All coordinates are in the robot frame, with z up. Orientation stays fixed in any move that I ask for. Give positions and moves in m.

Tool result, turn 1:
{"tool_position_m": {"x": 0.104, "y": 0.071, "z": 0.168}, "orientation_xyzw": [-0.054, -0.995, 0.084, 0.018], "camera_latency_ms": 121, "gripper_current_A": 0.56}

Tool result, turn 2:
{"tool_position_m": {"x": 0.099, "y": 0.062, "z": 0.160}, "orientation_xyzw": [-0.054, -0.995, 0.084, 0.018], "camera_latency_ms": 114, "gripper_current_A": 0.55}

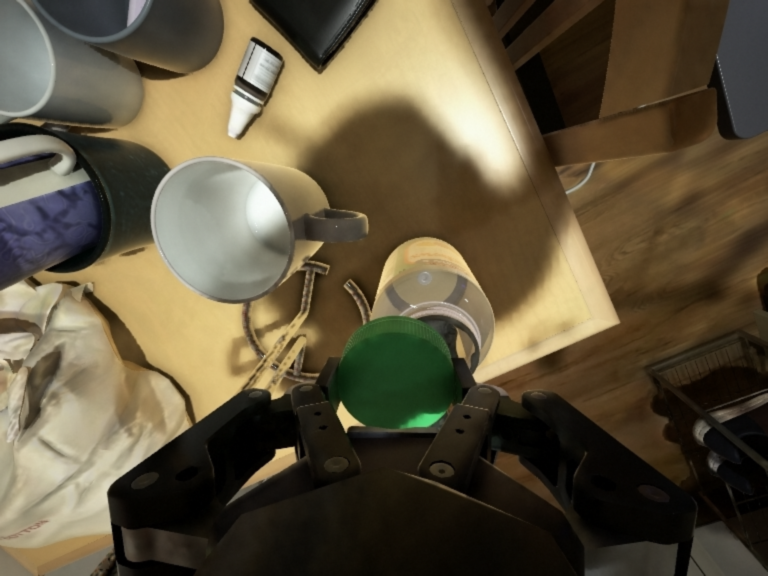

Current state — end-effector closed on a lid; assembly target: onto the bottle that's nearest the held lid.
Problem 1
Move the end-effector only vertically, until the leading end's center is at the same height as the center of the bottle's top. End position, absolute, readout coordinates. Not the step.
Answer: {"x": 0.099, "y": 0.062, "z": 0.154}
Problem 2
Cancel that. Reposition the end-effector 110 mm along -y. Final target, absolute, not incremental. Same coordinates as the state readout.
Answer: {"x": 0.099, "y": -0.048, "z": 0.160}
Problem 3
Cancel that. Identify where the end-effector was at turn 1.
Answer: {"x": 0.104, "y": 0.071, "z": 0.168}
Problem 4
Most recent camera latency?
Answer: 114 ms
